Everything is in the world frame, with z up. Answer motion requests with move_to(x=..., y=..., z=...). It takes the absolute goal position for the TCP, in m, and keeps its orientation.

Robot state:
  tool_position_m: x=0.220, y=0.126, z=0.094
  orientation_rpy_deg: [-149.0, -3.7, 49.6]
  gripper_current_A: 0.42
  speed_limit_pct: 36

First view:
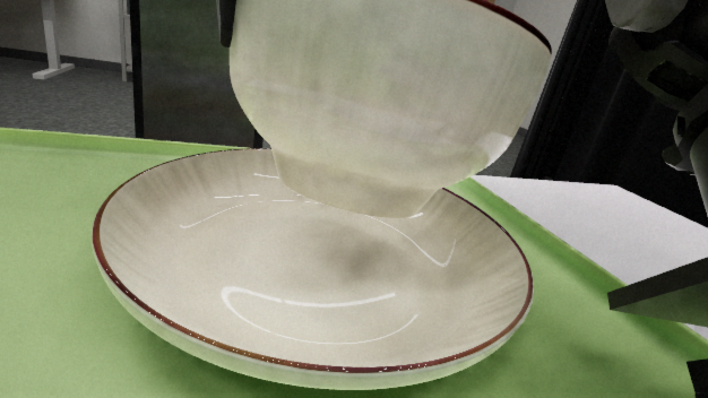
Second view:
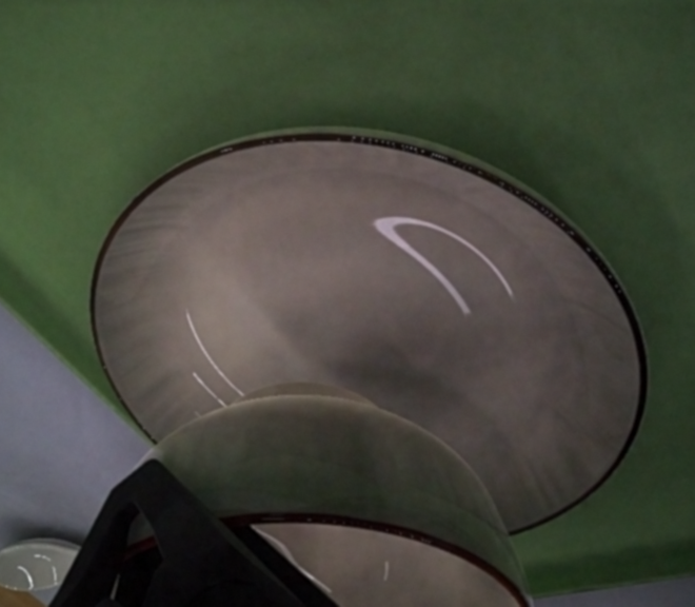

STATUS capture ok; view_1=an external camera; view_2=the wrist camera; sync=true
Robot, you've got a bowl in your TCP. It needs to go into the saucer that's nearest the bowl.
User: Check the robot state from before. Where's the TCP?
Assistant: x=0.220, y=0.126, z=0.094
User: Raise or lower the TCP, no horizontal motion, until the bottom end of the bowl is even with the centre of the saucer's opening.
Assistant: move_to(x=0.220, y=0.126, z=0.078)
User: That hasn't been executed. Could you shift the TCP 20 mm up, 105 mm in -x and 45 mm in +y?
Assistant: move_to(x=0.115, y=0.171, z=0.114)
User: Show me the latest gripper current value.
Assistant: 0.42 A
